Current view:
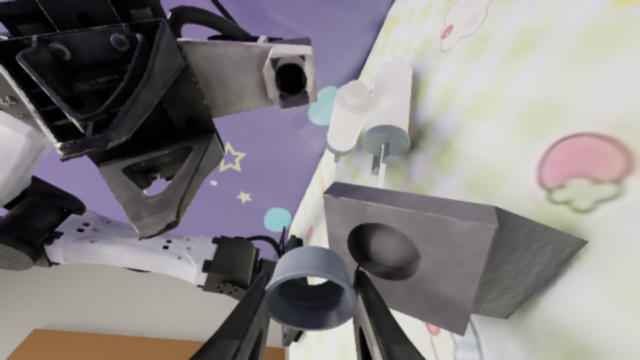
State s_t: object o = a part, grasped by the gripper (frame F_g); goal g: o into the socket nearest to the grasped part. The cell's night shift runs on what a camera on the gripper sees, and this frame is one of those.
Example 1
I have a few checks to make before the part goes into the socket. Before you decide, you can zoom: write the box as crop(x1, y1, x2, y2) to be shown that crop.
crop(170, 110, 420, 360)
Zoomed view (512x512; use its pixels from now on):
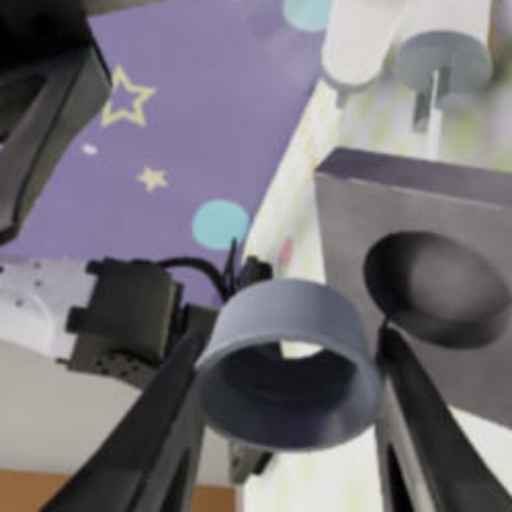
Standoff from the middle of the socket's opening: 24.4 mm

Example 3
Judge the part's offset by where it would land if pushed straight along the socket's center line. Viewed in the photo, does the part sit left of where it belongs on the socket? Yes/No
Yes

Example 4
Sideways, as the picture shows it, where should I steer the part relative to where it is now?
Further right
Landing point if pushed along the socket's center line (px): (339, 257)
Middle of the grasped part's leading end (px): (290, 329)

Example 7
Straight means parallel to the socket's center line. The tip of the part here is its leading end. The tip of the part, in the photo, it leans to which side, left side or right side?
left

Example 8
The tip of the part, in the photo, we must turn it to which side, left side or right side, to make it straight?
right
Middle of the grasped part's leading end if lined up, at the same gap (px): (398, 380)
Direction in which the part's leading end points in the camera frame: [0.02, -0.49, 0.87]
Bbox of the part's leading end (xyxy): [217, 276, 364, 376]

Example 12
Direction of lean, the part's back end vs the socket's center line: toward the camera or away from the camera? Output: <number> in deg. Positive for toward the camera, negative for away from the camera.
8.5

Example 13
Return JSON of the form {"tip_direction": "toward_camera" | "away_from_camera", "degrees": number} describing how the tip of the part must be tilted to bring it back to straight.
{"tip_direction": "toward_camera", "degrees": 8.5}
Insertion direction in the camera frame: [0.47, -0.44, 0.76]
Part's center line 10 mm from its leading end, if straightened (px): (265, 368)
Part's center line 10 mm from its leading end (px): (288, 373)
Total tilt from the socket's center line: 27.0°
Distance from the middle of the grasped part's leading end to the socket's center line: 23.5 mm
